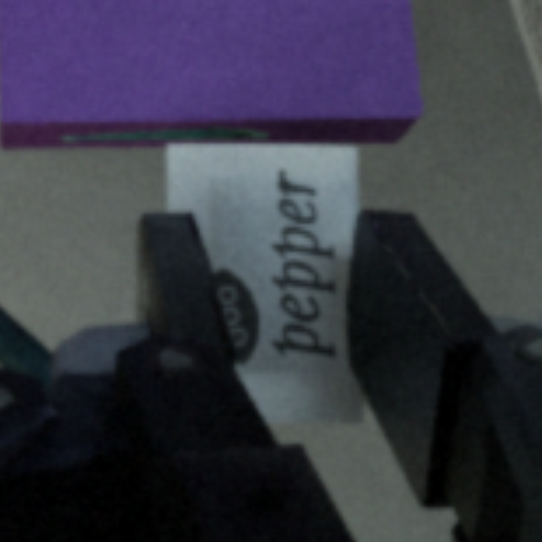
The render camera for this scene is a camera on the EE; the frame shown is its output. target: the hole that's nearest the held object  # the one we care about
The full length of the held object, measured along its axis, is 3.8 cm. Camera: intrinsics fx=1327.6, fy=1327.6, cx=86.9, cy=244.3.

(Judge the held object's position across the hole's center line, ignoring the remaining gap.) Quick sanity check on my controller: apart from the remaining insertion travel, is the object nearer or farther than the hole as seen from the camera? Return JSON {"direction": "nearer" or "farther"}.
{"direction": "nearer"}
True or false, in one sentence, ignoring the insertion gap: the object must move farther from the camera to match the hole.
True, it must move farther from the camera.
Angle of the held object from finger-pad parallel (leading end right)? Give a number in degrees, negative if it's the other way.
1
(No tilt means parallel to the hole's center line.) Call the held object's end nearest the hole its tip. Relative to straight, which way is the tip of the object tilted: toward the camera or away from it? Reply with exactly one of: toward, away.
toward
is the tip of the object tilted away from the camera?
no
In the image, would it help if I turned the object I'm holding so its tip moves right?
No
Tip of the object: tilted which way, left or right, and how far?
3° to the right
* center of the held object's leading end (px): (263, 144)
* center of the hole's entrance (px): (161, 134)
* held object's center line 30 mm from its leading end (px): (267, 362)
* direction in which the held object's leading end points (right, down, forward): [0.00, -0.99, 0.14]
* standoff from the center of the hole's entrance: 6.4 mm
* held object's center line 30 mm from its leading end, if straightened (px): (280, 359)
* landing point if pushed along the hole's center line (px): (259, 101)
